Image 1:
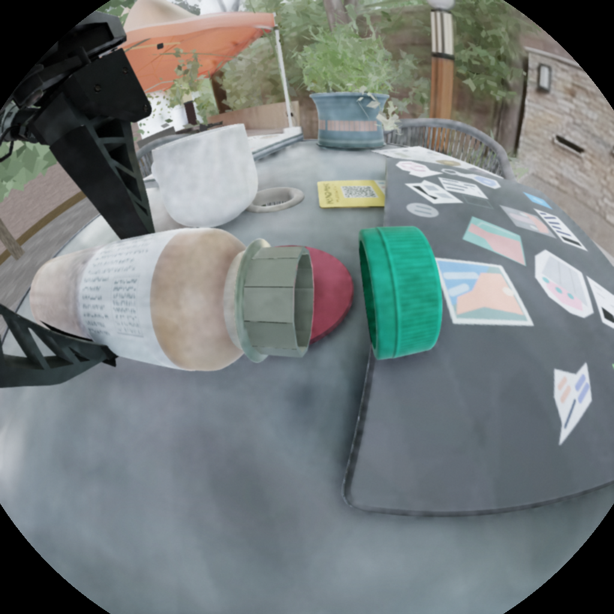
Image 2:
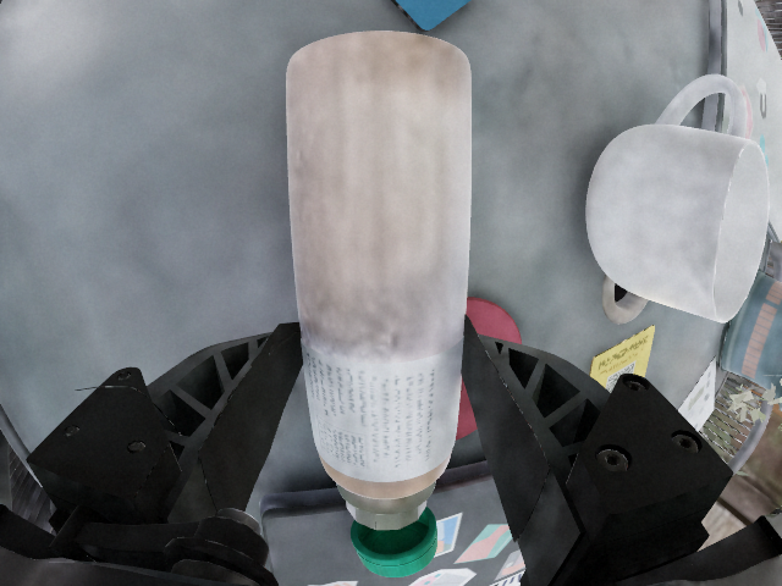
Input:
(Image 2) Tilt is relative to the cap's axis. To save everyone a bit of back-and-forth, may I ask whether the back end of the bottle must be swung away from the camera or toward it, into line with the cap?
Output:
Away
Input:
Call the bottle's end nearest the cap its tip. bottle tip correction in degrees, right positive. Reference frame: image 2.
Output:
8
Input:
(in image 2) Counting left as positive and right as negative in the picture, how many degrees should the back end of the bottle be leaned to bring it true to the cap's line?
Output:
8°
